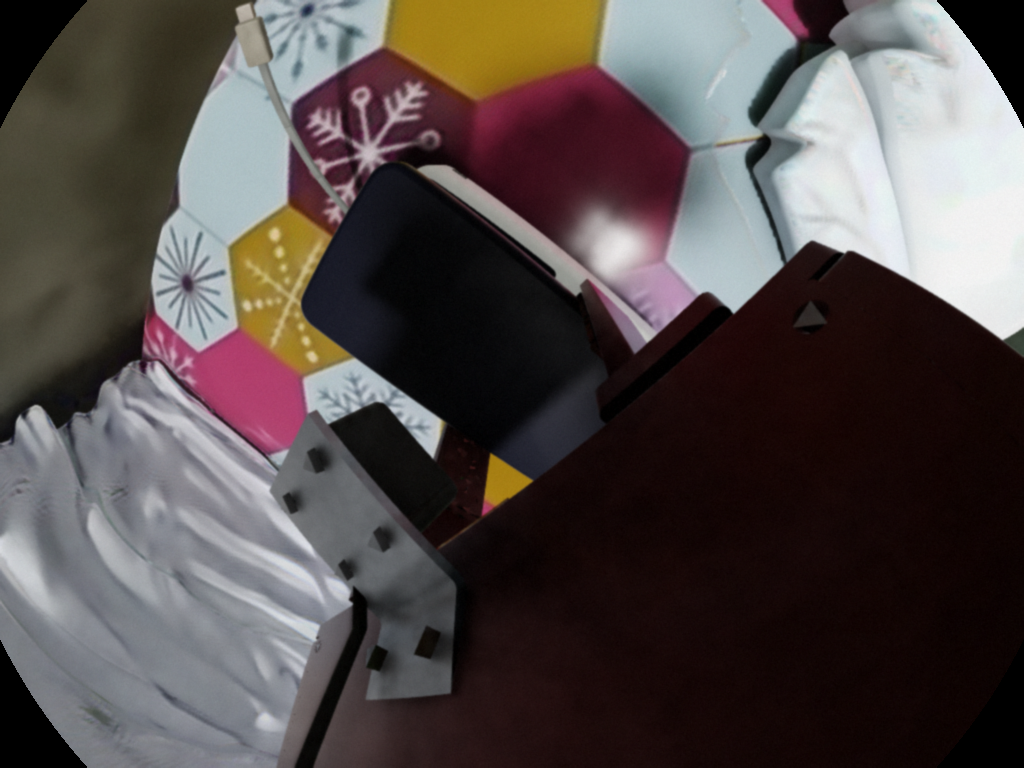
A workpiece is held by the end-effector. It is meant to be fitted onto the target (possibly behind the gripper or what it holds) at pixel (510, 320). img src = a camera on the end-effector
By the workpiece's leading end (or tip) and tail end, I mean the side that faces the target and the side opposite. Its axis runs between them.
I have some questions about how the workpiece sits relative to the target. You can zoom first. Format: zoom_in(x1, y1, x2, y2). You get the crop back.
zoom_in(240, 120, 740, 620)
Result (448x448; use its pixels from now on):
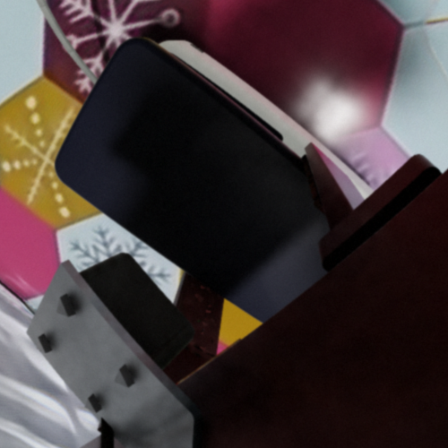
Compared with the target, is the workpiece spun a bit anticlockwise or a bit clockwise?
clockwise
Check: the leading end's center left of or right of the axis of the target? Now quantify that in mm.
Left, 1 mm
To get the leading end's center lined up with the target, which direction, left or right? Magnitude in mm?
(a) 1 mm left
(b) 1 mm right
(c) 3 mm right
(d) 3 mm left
b
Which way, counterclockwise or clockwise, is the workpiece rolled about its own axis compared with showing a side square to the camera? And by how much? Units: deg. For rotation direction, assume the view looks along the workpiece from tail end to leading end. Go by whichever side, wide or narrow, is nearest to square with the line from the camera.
Clockwise, 26 degrees
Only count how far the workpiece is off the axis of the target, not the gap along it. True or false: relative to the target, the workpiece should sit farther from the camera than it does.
False
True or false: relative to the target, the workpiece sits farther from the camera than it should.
True
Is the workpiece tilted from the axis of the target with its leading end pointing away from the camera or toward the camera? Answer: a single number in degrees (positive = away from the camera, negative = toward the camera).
+1
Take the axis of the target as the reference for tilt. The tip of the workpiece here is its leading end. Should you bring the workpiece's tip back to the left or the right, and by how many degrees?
The right, 2°
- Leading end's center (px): [231, 208]
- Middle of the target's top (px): [242, 179]
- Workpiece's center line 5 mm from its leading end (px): [229, 214]
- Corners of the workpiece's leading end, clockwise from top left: [136, 28], [404, 254], [297, 336], [56, 166]
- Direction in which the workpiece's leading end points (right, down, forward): [0.08, -0.51, 0.86]
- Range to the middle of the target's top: 17.0 cm
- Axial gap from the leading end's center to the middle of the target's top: 26 mm
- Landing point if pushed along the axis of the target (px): [238, 184]
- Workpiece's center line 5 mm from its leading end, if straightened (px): [229, 214]
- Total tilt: 2 degrees
